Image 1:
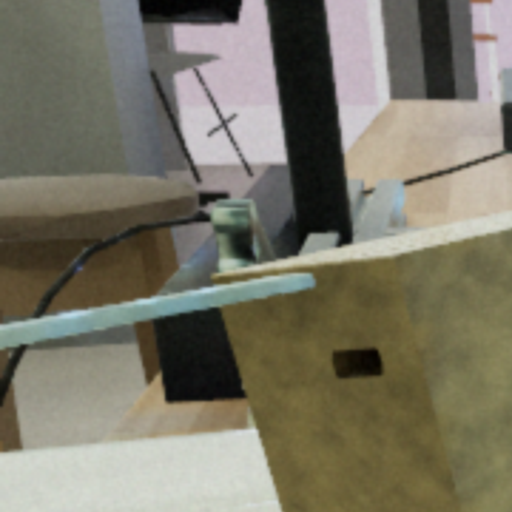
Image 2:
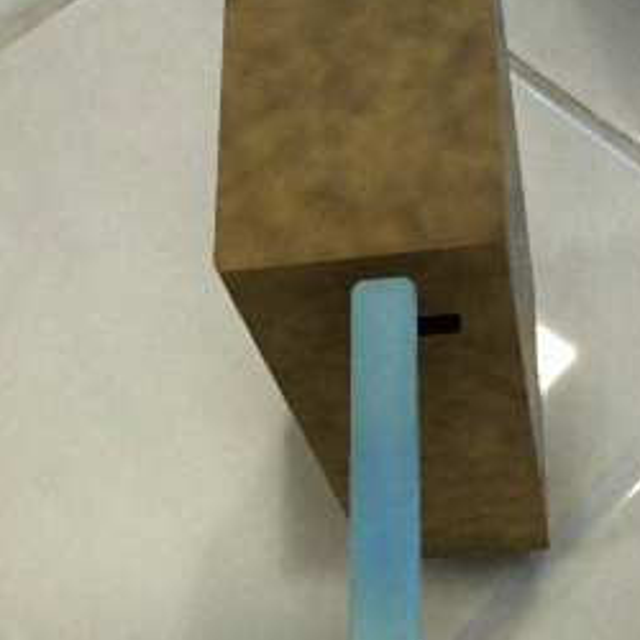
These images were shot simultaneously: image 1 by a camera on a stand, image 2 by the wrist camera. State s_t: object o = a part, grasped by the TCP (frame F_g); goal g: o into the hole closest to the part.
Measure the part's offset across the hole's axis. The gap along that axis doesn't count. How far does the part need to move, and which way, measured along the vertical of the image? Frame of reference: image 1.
8.1 mm toward the bottom
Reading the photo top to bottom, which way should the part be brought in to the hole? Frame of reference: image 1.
Toward the bottom
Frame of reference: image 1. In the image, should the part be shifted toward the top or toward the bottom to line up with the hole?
Toward the bottom
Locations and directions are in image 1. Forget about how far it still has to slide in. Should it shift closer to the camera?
Yes
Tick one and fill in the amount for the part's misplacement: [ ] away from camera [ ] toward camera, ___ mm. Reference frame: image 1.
Away from camera, 0.9 mm
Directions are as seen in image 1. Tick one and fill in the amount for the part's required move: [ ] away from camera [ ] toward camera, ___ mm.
Toward camera, 0.9 mm
